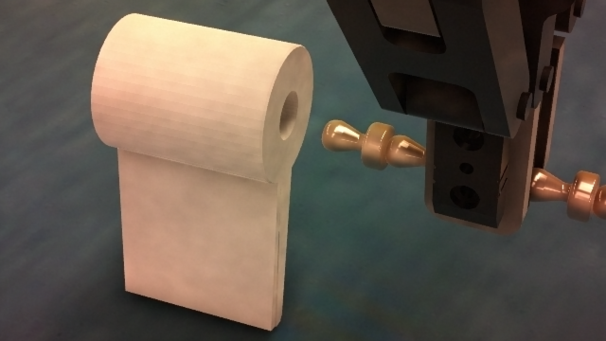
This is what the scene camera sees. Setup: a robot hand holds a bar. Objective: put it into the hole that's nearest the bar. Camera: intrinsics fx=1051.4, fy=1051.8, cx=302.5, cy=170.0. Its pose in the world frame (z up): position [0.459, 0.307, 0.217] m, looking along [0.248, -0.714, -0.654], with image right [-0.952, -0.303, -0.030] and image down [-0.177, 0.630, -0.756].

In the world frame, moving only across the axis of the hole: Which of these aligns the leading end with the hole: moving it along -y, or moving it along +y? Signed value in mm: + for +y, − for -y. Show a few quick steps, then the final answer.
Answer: Move toward the bottom of the picture ≈ -2.5 mm, along [0.04, 0.65, -0.76]
Move to the far side ≈ -0.1 mm, along [-0.04, -0.76, -0.65]
y: -2.5 × 0.65 + -0.1 × -0.76 = -1.5 mm
Answer: -1.5
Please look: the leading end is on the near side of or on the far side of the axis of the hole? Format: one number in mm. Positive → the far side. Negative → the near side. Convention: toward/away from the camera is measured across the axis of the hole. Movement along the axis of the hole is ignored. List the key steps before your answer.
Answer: Leading end at [325, 133], hole at [289, 115]
Gap along the axis ≈ 9.8 mm
Pushed straight in, it lands at [287, 125]
Its miss has a component of 0.1 px to the far side
Scale that way ≈ 1.29 px/mm
Offset = 0.1 / 1.29 = 0.1 mm
Answer: 0.1
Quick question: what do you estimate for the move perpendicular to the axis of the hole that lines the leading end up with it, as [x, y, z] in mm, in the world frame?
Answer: [-0.1, -1.5, 1.9]
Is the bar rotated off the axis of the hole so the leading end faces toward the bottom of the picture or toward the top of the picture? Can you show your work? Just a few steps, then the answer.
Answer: Leading end at [325, 133]
50 mm back along its center line: [531, 184]
If it were straight, that would be at [534, 178]
The difference has a component of 6.1 px toward the bottom of the picture
At about 4.47 px/mm, that's 6.1 / 4.47 = 1.4 mm
Its back end leans asin(1.4 / 50) = 2° that way, so its leading end points toward the top of the picture
Answer: up
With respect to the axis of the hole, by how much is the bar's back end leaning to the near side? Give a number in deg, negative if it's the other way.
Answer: 3
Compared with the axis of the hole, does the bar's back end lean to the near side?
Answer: yes
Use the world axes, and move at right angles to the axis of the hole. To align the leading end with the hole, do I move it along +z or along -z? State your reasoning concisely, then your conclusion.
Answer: Move toward the bottom of the picture ≈ -2.5 mm, along [0.04, 0.65, -0.76]
Move to the far side ≈ -0.1 mm, along [-0.04, -0.76, -0.65]
z: -2.5 × -0.76 + -0.1 × -0.65 = 2.0 mm
Answer: +z
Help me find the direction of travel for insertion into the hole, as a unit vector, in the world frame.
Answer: [1.00, -0.06, 0.00]
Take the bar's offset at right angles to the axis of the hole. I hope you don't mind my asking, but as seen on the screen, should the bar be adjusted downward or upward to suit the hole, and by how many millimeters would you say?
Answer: Upward, 2.5 mm
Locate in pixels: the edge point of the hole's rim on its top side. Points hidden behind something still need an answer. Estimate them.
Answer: [294, 90]
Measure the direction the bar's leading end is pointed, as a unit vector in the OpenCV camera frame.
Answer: [-0.91, -0.24, 0.33]
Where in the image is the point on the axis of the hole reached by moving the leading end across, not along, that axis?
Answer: [327, 123]
